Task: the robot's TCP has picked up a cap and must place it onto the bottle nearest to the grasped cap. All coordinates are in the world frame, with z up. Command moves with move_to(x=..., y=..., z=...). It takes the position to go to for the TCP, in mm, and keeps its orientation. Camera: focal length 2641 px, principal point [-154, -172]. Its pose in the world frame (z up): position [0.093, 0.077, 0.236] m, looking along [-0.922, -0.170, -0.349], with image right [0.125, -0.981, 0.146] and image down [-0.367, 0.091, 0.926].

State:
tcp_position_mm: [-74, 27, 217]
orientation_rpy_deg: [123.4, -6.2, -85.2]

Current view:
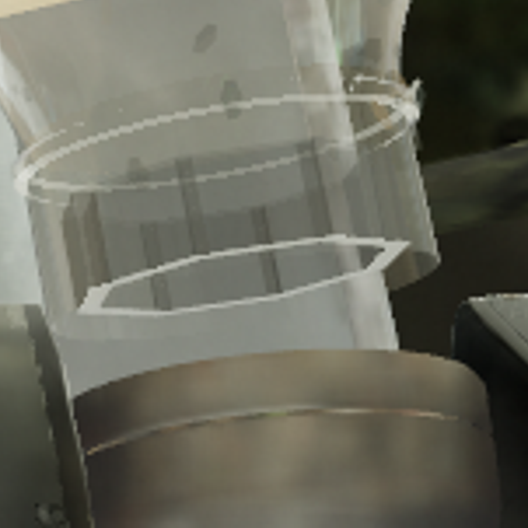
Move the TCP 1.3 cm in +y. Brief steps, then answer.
Now at [-74, 27, 217]
Move by [0, 13, 0]
x: -74 + 0 = -74
y: 27 + 13 = 40
z: 217 + 0 = 217
=> move_to(x=-74, y=40, z=217)
